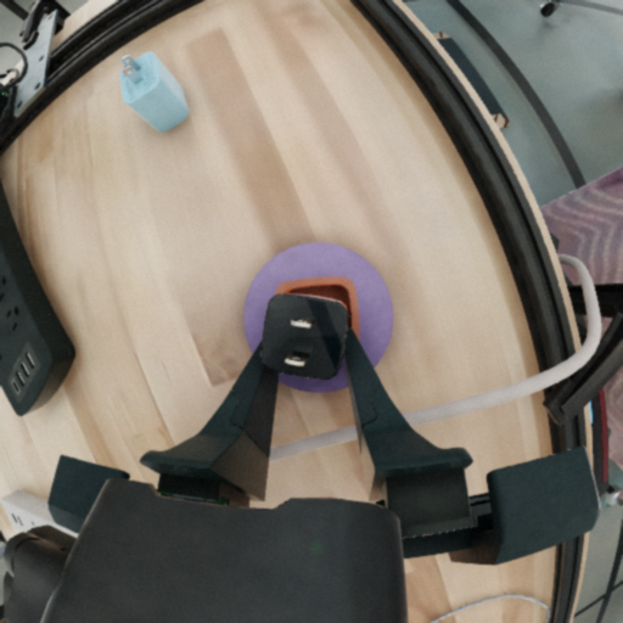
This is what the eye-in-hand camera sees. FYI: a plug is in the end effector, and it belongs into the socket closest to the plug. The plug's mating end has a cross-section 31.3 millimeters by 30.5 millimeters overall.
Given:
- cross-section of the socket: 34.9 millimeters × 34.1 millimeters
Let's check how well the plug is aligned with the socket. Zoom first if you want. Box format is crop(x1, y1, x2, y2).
crop(240, 250, 410, 420)
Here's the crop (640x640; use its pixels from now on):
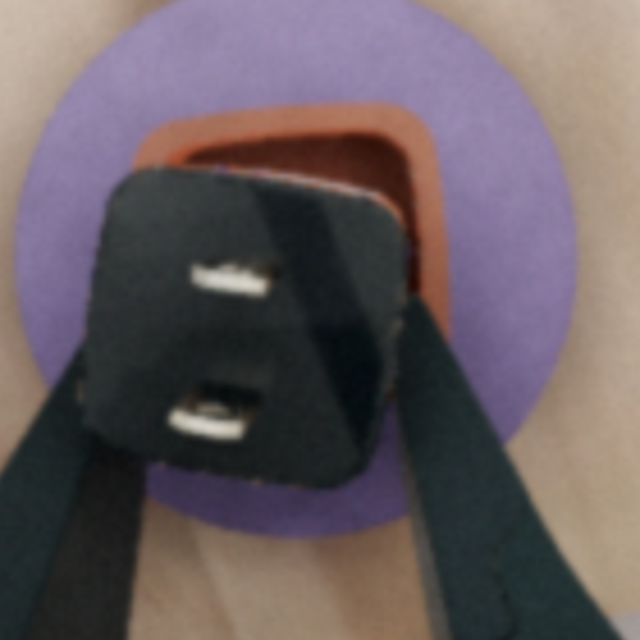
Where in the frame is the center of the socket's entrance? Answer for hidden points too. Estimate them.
[289, 259]
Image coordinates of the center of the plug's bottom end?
[275, 291]
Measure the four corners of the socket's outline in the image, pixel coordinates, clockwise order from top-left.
[151, 141], [412, 121], [429, 378], [170, 393]
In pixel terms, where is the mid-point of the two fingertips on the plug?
[264, 334]
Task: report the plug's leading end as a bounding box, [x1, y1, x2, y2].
[141, 156, 414, 425]
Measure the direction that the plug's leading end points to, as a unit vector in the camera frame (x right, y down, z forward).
[0.10, -0.05, 0.99]
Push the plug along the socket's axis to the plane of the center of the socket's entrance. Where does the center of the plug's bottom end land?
[278, 289]
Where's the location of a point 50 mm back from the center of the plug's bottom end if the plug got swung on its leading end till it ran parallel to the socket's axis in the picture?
[221, 337]
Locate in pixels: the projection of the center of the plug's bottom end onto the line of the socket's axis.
[287, 261]
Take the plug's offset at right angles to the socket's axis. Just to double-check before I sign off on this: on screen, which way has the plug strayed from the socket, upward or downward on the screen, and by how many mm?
Downward, 4.0 mm
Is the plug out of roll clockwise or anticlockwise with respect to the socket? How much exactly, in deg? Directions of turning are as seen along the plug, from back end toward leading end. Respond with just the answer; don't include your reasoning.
Clockwise, 14°
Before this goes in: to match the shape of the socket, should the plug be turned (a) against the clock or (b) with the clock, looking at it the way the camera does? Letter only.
a
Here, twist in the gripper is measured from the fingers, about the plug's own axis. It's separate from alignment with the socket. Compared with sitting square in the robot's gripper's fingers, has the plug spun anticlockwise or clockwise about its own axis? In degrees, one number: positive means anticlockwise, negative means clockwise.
-14
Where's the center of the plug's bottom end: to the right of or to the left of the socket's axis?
Left
